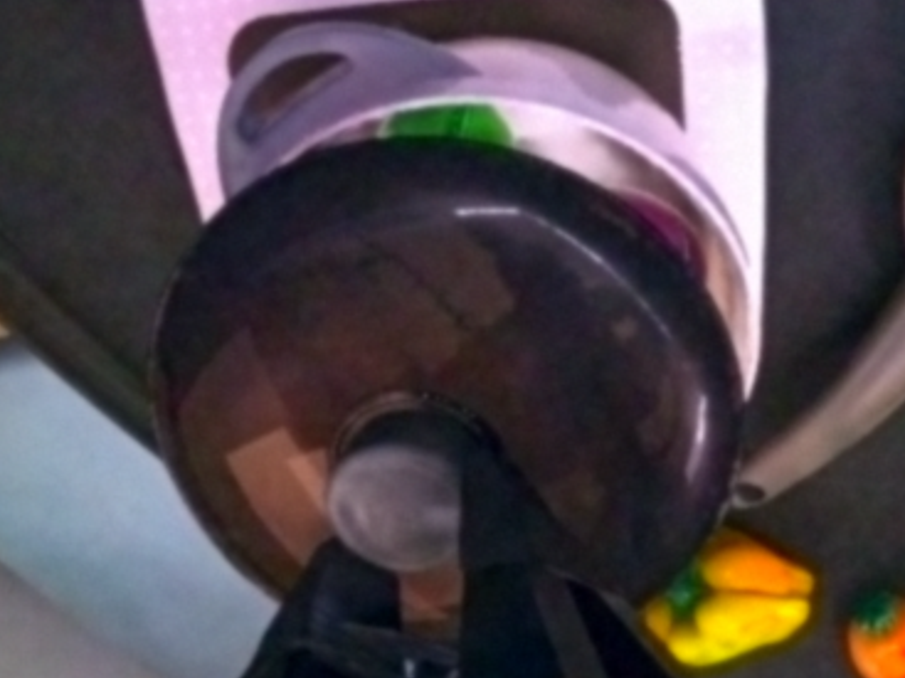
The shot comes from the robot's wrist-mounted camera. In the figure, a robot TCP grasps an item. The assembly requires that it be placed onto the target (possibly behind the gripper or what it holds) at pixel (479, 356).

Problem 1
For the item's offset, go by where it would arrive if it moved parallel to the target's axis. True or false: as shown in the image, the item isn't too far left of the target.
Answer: False
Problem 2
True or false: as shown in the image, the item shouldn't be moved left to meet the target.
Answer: True
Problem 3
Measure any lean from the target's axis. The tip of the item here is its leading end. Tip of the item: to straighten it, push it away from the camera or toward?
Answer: Toward
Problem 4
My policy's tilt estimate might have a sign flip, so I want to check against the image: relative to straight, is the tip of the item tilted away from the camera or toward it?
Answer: The tip is tilted away from the camera.
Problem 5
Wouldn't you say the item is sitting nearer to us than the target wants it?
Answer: No
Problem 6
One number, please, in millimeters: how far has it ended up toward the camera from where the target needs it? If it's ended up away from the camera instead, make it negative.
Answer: -1.4 mm
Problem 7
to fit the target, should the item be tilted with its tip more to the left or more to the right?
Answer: left
